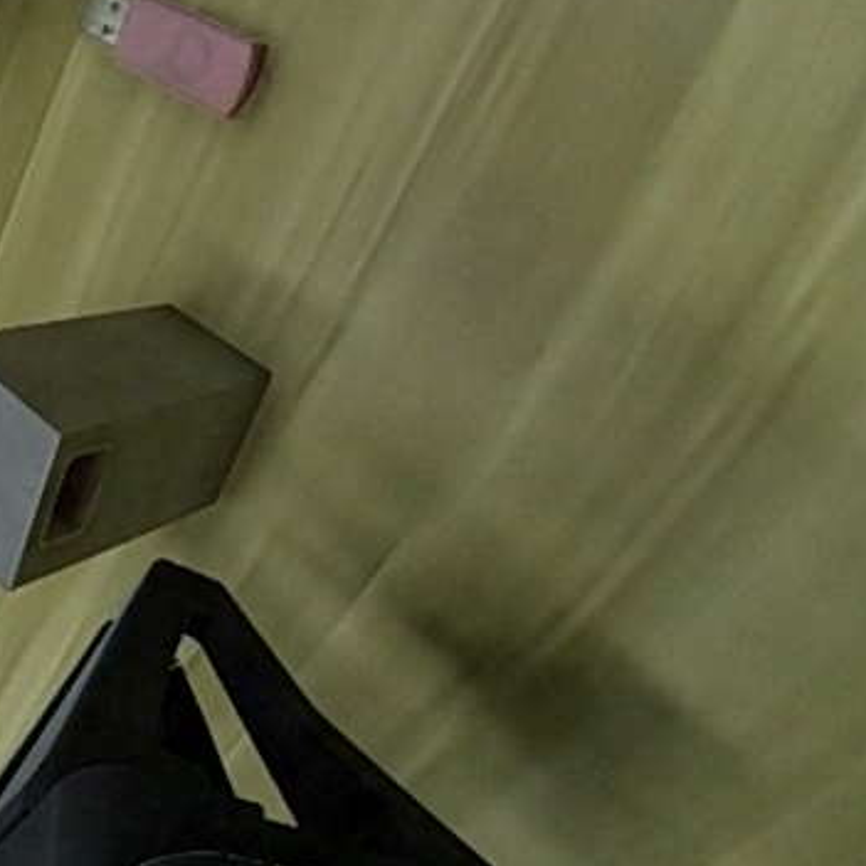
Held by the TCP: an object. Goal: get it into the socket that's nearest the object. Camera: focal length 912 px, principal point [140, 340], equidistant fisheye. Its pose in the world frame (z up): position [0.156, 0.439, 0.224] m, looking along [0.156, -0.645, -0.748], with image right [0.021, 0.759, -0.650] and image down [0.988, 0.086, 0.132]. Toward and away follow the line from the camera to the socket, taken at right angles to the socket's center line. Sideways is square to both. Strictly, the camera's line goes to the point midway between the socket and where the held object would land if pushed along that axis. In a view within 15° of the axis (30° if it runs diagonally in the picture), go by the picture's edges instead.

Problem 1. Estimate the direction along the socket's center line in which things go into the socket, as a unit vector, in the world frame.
[-0.43, -0.90, 0.00]

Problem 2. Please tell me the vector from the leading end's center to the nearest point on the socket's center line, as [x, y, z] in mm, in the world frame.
[-10.5, 5.0, 6.4]

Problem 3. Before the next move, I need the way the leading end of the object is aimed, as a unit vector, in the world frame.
[-0.56, -0.83, 0.05]

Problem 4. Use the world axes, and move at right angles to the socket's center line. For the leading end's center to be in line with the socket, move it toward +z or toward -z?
+z

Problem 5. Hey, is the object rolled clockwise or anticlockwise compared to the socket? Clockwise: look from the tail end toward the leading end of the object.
Clockwise

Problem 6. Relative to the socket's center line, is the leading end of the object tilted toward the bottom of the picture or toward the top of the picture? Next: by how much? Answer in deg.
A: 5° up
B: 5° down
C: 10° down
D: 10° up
A

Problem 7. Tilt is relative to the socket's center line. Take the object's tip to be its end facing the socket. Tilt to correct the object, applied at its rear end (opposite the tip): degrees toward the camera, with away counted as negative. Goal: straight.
8°

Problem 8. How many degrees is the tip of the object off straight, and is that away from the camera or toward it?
8°, toward the camera

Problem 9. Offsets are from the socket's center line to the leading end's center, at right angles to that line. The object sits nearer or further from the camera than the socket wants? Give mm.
Further, 12.6 mm.

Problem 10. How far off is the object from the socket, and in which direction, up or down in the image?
4.4 mm down

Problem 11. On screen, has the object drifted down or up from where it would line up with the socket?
Down

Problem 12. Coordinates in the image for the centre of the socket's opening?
[76, 496]

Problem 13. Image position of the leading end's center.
[140, 584]

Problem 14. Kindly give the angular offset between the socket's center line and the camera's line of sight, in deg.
62°

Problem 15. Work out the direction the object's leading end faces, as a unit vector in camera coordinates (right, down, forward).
[-0.67, -0.62, 0.41]

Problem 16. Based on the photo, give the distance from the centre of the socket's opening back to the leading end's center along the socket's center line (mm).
16.0 mm

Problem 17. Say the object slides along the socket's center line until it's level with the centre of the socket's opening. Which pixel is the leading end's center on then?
[83, 533]
